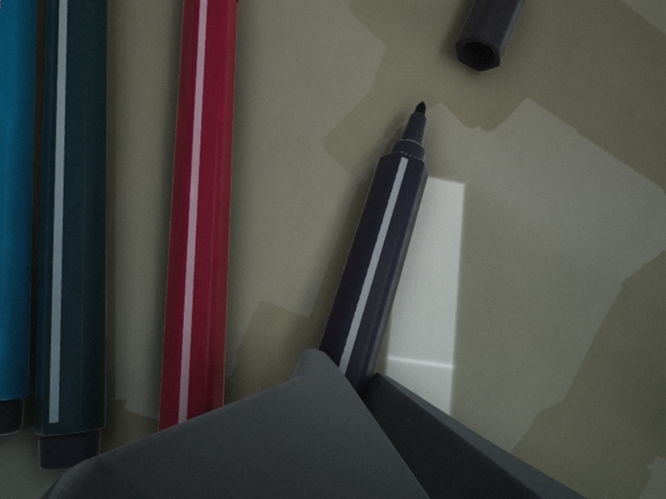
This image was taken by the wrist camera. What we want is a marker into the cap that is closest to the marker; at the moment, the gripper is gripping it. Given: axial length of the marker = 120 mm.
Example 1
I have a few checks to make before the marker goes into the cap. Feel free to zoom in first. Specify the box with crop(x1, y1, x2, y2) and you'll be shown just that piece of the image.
crop(350, 0, 640, 290)
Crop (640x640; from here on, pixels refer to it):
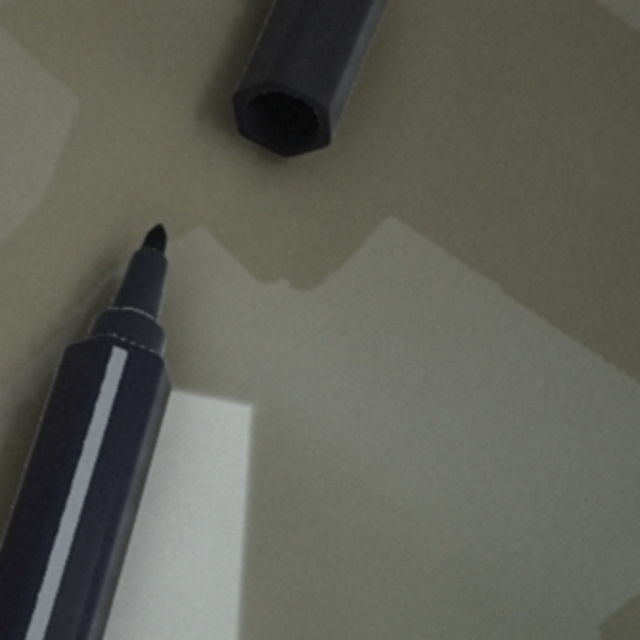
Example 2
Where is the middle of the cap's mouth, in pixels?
(281, 121)
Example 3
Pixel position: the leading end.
(160, 224)
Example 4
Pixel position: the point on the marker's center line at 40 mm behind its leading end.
(56, 575)
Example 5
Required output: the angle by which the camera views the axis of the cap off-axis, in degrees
50°
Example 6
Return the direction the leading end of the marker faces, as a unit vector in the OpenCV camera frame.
[0.29, -0.88, 0.38]
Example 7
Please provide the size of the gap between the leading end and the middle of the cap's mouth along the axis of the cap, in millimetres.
18 mm
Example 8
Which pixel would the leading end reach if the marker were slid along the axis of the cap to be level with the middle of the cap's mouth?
(222, 86)
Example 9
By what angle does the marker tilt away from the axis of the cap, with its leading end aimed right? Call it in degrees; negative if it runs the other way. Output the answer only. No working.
-6
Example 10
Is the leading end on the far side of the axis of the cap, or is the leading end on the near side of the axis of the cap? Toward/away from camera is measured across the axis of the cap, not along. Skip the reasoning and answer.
Near side
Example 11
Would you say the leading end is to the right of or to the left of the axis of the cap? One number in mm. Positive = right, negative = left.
-7
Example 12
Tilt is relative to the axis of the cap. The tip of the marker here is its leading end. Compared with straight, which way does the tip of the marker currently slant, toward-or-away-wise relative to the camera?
Away from the camera
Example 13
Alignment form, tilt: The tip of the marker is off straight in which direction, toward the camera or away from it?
The tip is off straight by 5° away from the camera.
